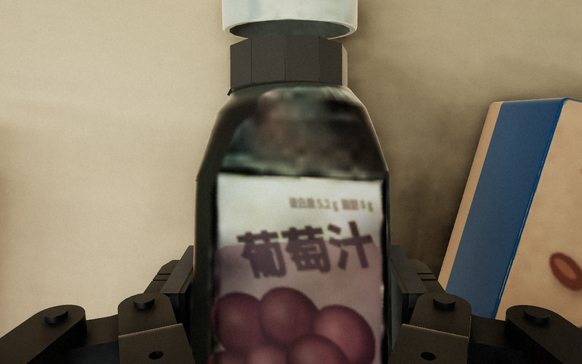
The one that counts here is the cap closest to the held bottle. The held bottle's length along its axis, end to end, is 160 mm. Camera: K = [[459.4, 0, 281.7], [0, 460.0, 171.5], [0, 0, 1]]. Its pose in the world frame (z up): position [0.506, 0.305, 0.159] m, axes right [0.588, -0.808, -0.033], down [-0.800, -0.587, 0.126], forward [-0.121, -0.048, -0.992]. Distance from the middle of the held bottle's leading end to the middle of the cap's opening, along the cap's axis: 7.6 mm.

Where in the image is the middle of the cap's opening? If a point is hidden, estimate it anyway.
(289, 31)

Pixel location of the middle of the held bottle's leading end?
(286, 53)

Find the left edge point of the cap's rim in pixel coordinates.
(229, 31)

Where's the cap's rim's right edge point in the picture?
(350, 31)

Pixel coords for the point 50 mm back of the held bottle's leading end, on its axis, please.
(288, 214)

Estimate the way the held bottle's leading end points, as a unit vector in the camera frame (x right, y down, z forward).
[-0.01, -1.00, 0.03]

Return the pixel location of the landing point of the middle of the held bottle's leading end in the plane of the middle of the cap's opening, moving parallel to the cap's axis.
(286, 27)

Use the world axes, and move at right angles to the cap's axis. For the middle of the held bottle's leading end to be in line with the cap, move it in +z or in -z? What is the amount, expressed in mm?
-z, 6.0 mm

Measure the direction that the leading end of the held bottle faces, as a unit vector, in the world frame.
[0.79, 0.59, -0.16]

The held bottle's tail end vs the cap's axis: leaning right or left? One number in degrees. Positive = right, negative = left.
+1

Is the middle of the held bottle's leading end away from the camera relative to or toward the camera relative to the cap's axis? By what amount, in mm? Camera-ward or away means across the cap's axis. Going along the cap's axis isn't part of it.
Toward, 5.9 mm

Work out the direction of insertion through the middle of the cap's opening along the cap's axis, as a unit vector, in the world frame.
[0.81, 0.58, 0.00]

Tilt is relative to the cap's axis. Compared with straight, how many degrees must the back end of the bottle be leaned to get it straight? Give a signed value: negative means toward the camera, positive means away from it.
+9°

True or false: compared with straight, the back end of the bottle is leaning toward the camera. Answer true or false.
true

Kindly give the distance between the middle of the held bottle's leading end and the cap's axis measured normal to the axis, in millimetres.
6.0 mm
